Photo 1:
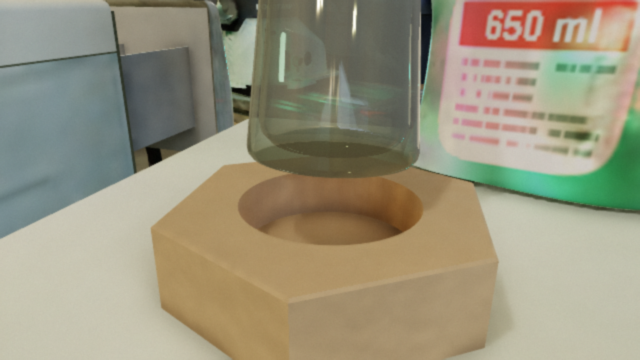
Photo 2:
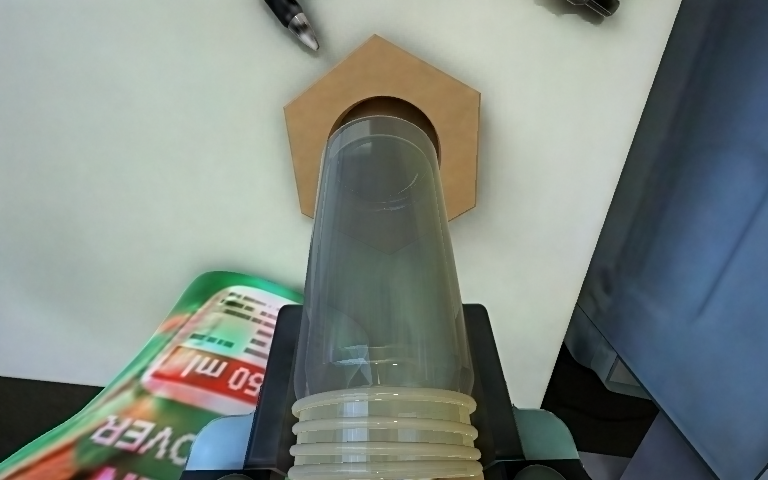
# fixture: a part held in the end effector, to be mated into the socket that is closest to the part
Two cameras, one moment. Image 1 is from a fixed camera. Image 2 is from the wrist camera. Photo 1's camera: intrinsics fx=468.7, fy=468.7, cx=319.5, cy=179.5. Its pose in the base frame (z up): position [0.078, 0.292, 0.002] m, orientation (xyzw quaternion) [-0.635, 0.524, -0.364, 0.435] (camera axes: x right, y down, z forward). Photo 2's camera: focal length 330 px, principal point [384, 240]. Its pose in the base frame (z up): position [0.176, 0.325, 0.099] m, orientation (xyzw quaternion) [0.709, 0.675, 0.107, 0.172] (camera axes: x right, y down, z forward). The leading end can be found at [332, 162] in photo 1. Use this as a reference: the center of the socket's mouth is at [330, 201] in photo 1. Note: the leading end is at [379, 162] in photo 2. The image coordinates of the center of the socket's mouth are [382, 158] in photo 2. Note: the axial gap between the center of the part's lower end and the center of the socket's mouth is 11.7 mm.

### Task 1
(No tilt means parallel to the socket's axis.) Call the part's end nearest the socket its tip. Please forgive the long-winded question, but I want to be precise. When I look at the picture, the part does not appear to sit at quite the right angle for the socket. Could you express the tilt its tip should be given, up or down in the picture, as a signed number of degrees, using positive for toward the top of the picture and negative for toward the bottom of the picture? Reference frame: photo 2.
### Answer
-32°
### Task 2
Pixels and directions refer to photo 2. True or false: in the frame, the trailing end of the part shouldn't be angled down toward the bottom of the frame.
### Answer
True
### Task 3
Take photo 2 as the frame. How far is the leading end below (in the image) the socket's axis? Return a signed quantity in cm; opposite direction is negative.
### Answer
-0.04
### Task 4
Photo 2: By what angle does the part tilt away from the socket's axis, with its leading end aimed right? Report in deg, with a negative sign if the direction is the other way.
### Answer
-5
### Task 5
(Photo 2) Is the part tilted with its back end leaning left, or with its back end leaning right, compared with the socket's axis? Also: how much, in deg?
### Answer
Right, 5°
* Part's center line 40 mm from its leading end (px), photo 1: [338, 29]
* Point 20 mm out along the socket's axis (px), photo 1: [331, 133]
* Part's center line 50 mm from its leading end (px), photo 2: [381, 265]
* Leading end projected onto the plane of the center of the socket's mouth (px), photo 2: [381, 157]
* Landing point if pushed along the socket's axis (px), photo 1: [331, 201]
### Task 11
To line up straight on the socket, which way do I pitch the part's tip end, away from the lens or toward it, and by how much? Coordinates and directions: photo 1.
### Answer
Away from the lens, 32°
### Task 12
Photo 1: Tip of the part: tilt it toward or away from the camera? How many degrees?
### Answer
Away, 32°
